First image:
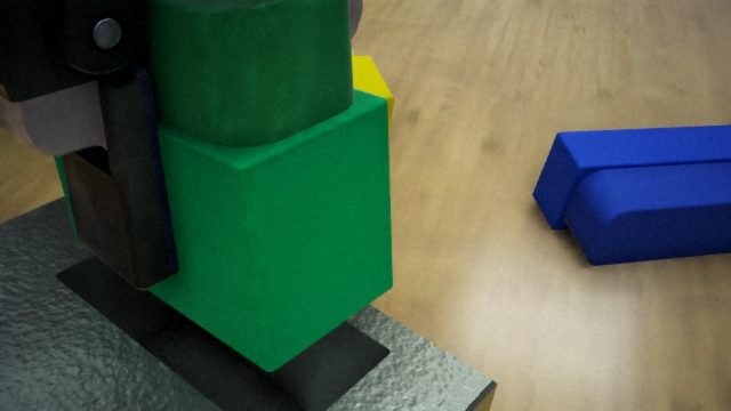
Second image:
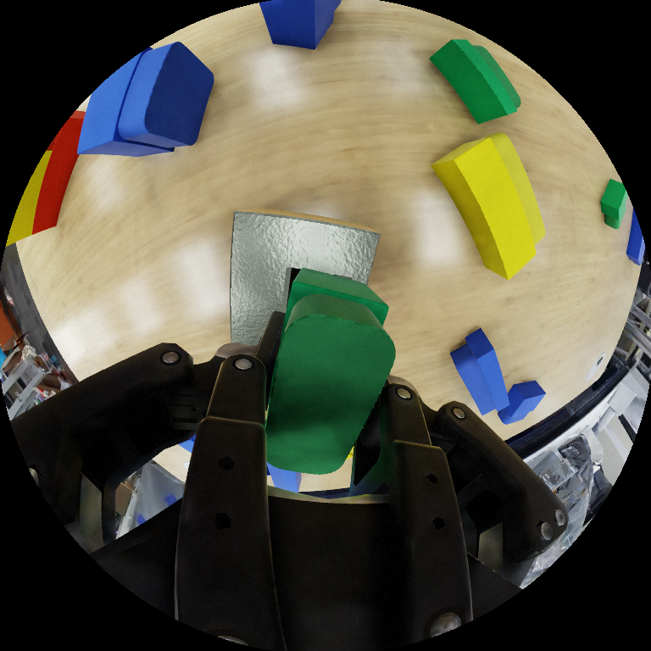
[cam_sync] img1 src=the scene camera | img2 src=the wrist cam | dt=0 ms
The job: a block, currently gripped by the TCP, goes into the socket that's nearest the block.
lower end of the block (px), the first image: (225, 262)
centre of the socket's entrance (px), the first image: (218, 312)
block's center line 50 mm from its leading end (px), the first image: (185, 16)
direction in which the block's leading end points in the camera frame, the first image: [0.04, 0.86, 0.50]
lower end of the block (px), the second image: (317, 336)
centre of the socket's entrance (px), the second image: (309, 328)
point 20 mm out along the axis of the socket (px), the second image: (308, 351)
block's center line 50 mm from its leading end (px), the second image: (318, 400)
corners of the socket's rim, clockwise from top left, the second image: (286, 266), (353, 277), (328, 375), (276, 368)
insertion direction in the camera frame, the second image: [-0.03, -0.51, 0.86]
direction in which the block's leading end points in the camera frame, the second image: [-0.03, -0.36, 0.93]
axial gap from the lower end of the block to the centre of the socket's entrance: 9.6 mm
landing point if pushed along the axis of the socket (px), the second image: (317, 326)
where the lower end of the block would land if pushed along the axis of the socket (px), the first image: (225, 297)
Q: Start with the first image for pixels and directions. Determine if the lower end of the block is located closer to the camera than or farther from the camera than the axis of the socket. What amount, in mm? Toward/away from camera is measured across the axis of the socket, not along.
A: farther, 4.4 mm
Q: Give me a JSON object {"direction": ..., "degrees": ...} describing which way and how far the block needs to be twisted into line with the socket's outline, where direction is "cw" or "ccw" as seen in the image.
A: {"direction": "ccw", "degrees": 4}
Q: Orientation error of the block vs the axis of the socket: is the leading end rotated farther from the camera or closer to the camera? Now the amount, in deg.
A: closer, 6 degrees
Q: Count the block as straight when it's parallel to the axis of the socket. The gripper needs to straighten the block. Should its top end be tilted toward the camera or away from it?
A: toward
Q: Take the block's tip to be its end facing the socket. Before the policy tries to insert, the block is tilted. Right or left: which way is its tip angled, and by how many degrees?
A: Right, 7 degrees
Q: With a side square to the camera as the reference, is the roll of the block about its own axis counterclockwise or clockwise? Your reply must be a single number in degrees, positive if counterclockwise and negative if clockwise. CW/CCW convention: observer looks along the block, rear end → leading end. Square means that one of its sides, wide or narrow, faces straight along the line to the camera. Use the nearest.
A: 33
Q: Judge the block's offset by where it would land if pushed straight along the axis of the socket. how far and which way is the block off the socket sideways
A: 1.5 mm right
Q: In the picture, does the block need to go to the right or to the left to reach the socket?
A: It needs to go to the left.
